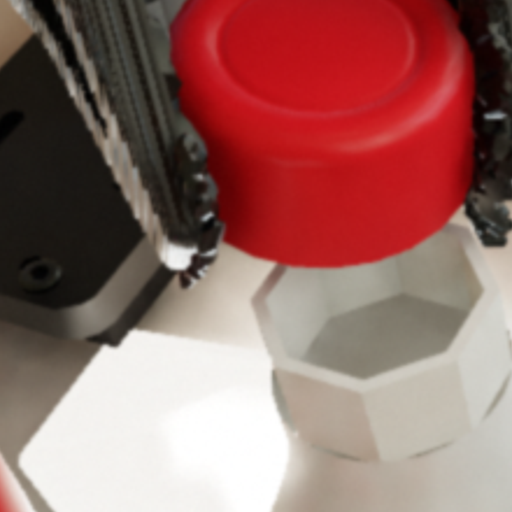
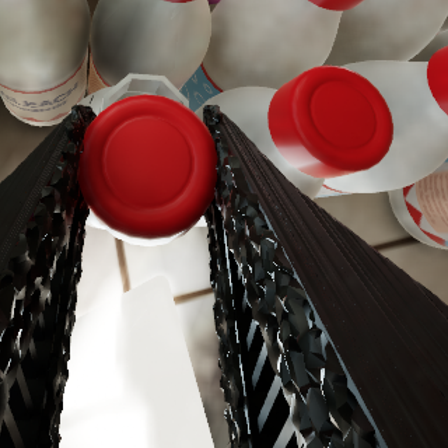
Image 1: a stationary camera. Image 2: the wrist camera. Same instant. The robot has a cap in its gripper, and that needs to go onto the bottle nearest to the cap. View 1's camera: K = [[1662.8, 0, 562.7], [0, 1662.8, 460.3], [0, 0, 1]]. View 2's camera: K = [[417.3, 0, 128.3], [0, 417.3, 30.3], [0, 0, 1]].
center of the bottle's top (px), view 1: (374, 295)
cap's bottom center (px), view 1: (324, 157)
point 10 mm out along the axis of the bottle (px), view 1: (354, 219)
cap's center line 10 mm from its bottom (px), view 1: (320, 78)
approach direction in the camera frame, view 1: [0.09, 0.61, 0.79]
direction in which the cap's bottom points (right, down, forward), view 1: [-0.08, 0.59, 0.81]
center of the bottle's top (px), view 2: (146, 116)
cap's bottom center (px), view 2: (147, 173)
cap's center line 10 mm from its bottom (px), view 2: (147, 163)
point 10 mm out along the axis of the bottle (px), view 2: (152, 106)
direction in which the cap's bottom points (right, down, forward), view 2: [0.03, 0.50, 0.86]
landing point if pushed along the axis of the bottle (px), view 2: (143, 176)
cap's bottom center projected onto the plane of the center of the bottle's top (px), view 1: (335, 198)

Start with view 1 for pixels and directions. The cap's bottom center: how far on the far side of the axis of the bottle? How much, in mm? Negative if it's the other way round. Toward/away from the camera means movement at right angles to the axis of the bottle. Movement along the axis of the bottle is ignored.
14

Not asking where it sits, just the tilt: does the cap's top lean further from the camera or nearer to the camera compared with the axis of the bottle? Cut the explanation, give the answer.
nearer

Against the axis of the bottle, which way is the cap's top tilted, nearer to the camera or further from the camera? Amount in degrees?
4° nearer

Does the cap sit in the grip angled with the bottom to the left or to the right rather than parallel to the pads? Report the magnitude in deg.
0°
